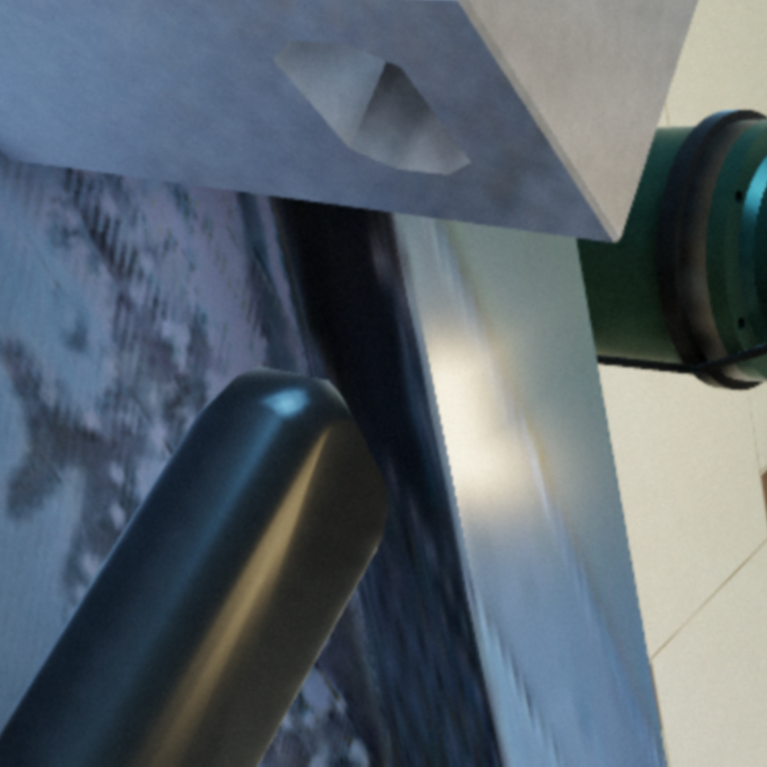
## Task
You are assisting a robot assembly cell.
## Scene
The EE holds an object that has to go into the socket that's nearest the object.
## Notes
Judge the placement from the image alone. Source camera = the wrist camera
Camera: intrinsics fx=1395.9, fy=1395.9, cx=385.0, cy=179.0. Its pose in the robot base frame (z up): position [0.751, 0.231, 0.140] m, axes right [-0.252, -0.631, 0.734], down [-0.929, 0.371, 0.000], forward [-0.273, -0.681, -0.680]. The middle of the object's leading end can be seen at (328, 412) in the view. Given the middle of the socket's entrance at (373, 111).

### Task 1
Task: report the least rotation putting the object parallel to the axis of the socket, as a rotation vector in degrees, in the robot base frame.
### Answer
[-3, -2, 16]
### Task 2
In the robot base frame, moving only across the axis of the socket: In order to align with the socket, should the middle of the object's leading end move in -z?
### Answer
Yes
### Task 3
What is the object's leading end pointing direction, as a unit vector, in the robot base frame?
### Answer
[0.37, -0.93, -0.07]
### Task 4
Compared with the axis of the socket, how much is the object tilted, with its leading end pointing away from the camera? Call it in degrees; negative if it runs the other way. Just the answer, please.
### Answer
13.7
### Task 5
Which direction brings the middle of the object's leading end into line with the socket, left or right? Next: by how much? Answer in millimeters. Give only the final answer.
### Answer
Left, 5.6 mm
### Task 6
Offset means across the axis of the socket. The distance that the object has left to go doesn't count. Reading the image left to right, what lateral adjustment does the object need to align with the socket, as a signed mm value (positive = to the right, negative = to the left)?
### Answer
-5.6 mm
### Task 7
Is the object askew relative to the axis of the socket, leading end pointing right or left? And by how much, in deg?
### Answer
Right, 8.8°
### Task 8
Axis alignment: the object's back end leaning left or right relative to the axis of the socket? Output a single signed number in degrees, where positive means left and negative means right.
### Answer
8.8
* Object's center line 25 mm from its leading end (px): (145, 718)
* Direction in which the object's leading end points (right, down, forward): [0.44, -0.69, 0.58]
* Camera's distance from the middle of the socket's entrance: 11.3 cm
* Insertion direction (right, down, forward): [0.35, -0.86, 0.38]
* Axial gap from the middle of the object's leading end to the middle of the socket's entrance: 24.2 mm
